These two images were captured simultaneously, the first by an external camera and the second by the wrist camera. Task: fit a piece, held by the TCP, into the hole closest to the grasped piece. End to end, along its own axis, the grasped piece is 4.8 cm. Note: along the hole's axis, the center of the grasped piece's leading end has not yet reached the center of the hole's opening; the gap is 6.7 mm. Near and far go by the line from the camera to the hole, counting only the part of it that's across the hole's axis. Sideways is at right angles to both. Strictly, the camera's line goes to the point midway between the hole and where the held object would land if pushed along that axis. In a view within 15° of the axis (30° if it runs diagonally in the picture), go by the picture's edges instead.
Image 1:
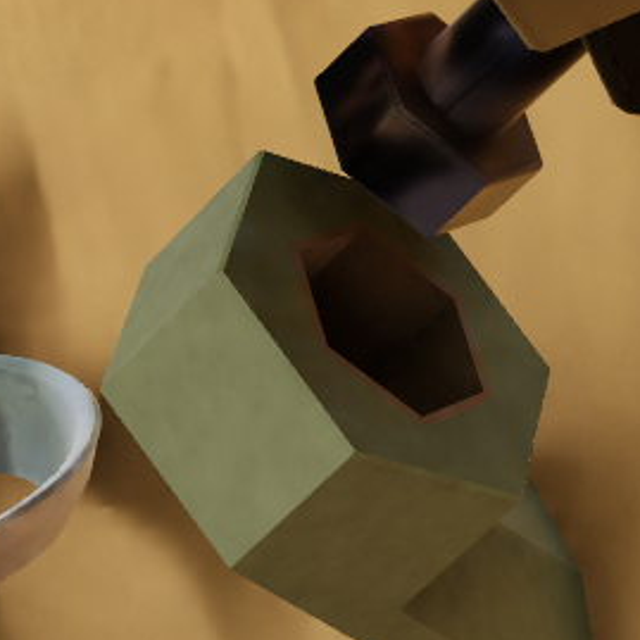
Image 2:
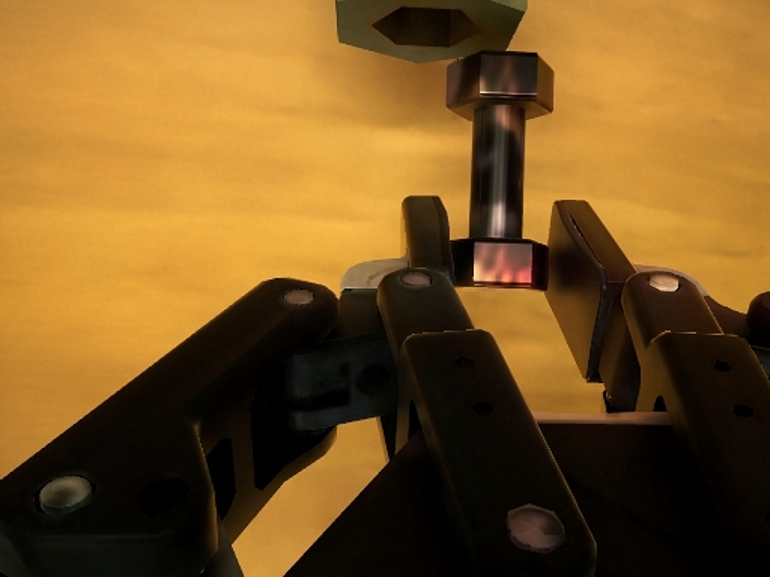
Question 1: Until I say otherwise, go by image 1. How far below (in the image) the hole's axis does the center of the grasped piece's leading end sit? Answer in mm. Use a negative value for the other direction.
-11.6

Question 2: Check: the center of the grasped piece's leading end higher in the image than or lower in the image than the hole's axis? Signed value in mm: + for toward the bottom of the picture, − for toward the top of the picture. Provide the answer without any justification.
-11.6

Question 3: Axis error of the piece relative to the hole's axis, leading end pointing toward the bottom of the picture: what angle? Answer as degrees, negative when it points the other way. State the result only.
-1

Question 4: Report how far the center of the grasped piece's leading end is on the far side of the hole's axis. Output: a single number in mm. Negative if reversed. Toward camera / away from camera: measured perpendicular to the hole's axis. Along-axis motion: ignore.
11.0

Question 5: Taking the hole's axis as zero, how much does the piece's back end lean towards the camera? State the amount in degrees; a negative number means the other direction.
-1

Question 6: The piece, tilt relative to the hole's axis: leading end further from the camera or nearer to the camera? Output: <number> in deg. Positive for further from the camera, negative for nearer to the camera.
-1

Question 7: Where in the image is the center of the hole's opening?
(392, 321)

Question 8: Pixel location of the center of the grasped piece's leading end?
(393, 157)

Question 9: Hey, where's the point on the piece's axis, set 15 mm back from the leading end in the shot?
(490, 65)

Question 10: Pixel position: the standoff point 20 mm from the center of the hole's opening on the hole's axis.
(519, 200)

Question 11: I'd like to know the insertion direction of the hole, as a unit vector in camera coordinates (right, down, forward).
[-0.61, 0.55, 0.57]

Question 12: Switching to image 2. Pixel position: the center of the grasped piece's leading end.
(501, 62)

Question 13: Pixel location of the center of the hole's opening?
(426, 28)

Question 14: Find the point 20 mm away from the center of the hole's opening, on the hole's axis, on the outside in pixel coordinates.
(423, 120)

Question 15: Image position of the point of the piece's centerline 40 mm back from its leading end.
(494, 251)

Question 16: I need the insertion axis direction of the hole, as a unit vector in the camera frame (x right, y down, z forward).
[0.04, -1.00, 0.07]

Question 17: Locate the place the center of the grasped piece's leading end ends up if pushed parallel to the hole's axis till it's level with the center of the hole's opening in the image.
(501, 32)

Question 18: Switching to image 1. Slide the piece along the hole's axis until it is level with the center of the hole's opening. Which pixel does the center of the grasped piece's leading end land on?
(352, 197)

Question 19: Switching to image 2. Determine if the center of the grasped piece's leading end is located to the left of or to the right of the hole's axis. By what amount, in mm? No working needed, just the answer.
Right, 15.9 mm

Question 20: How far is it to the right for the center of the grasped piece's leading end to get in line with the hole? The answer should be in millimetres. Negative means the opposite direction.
-15.9

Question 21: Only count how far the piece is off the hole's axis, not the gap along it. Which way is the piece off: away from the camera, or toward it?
away

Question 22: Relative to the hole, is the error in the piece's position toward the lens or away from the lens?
Away from the lens
